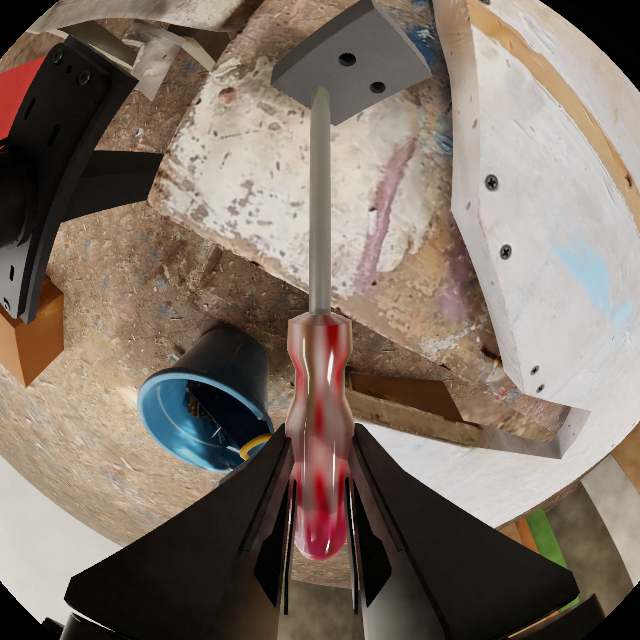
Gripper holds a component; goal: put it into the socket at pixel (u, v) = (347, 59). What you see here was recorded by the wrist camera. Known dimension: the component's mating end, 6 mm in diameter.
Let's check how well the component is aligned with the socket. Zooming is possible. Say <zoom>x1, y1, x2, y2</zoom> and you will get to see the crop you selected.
<zoom>230, 20, 390, 180</zoom>
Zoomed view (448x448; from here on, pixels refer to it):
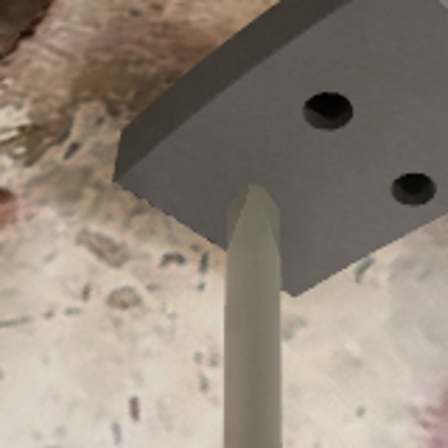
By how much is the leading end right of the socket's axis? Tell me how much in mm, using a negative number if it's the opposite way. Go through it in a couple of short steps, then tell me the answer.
Leading end at [253, 188], socket at [328, 111]
Gap along the axis ≈ 20.4 mm
Pushed straight in, it lands at [251, 104]
Its miss has a component of 75.5 px left
Scale that way ≈ 7.83 px/mm
Offset = 75.5 / 7.83 = 9.6 mm
Answer: -9.6
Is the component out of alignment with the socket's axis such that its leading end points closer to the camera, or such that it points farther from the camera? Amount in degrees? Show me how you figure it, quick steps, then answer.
If it were straight, the component would be seen about 37° from end-on
It's seen about 51° from end-on
Its tail end leans 51 - 37 = 14° farther from the camera, so its leading end points closer to the camera
Answer: closer, 14°
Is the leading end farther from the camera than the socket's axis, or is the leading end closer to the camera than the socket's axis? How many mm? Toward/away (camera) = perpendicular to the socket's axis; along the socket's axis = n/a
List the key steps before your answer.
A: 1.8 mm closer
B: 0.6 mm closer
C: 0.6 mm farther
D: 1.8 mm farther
Leading end at [253, 188], socket at [328, 111]
Gap along the axis ≈ 20.4 mm
Pushed straight in, it lands at [251, 104]
Its miss has a component of 10.5 px closer to the camera
Scale that way ≈ 5.82 px/mm
Offset = 10.5 / 5.82 = 1.8 mm
Answer: A
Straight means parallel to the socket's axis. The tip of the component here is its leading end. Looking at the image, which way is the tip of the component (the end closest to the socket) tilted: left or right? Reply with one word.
right
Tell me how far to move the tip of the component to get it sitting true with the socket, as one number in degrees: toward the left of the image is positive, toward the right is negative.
2°
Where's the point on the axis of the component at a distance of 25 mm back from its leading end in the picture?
[252, 368]
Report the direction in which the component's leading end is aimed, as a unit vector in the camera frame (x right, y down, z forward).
[0.00, -0.99, -0.14]
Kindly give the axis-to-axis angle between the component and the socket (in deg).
15°
